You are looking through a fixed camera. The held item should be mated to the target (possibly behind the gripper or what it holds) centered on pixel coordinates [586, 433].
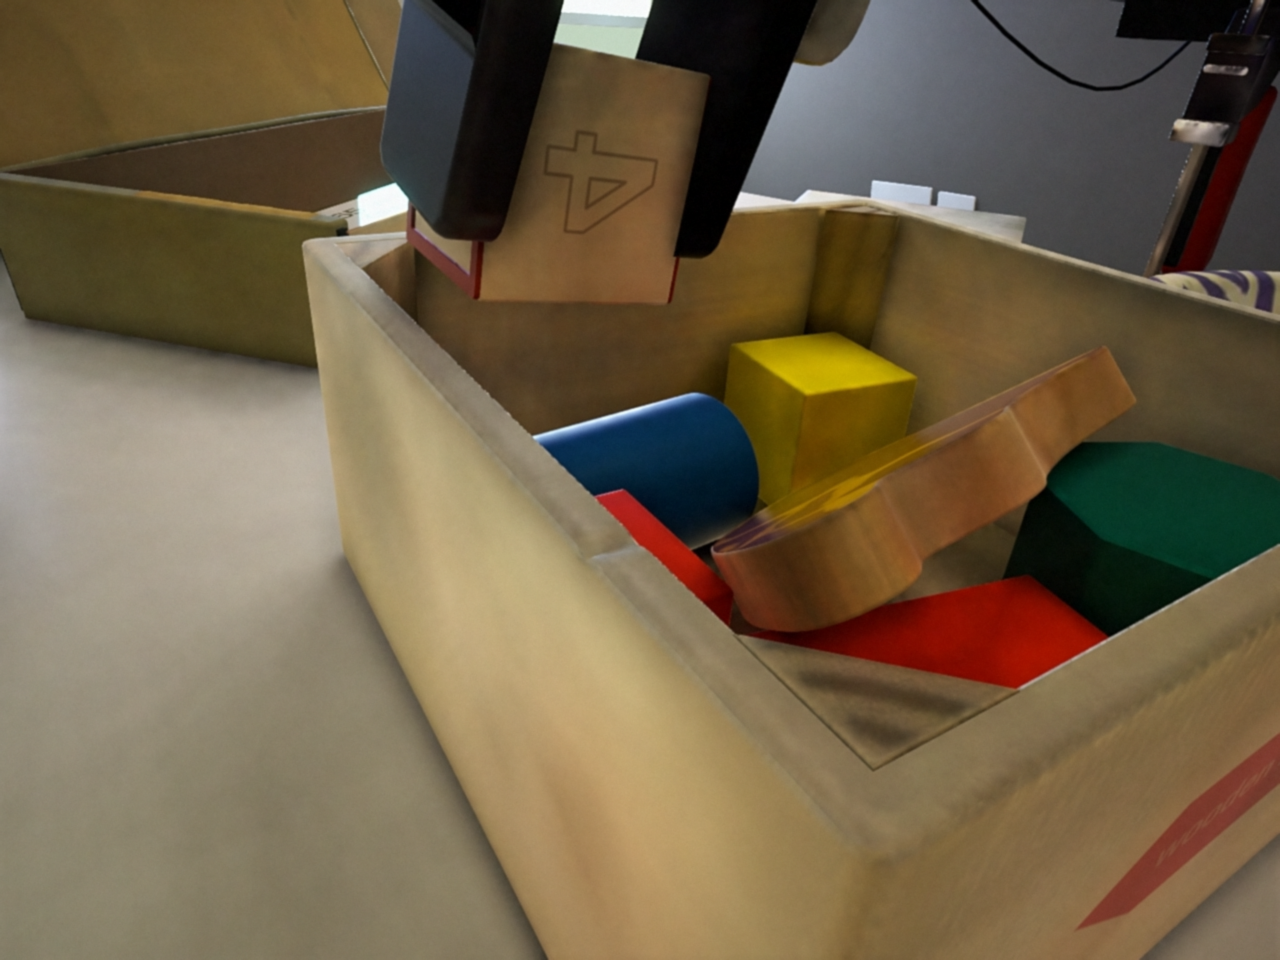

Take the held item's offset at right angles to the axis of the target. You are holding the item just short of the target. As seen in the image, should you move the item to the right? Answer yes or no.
Yes

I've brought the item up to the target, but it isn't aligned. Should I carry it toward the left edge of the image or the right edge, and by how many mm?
The right edge, 8.4 mm

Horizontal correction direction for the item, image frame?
right

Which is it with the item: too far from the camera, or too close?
Too close to the camera, 9.8 mm.

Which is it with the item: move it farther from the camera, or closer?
Move it farther from the camera, 9.8 mm.

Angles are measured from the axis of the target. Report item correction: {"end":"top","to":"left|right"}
{"end":"top","to":"left"}

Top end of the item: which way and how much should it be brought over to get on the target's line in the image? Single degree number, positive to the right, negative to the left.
-7°

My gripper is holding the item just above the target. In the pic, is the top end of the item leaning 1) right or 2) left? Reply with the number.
1

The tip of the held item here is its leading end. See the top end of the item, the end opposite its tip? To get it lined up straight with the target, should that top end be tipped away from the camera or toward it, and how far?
Toward the camera, 2 degrees.

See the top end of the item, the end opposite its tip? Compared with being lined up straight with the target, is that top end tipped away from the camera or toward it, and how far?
Away from the camera, 2 degrees.
